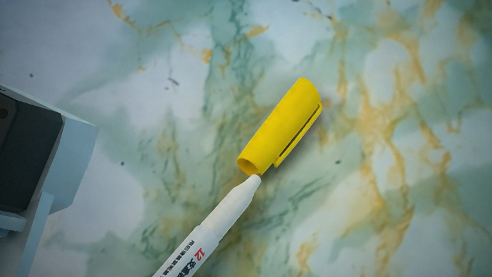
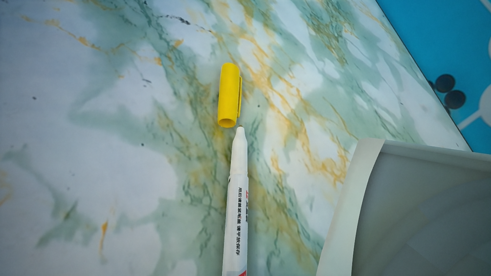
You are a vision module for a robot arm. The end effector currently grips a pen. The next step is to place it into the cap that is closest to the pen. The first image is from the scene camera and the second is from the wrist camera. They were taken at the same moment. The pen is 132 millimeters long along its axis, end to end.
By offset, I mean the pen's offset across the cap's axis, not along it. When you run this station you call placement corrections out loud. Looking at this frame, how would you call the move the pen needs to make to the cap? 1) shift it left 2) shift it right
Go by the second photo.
1
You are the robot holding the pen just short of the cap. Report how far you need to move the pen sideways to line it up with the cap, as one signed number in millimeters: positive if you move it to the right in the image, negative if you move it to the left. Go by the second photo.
-8.0 mm
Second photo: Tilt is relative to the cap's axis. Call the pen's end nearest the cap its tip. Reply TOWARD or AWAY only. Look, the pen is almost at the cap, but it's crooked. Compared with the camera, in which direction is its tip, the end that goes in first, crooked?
AWAY
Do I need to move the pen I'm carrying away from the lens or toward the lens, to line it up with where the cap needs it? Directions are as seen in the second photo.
I need to move it away from the lens.
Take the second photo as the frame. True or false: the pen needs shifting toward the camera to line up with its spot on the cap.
False
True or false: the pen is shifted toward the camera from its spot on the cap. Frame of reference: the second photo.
True
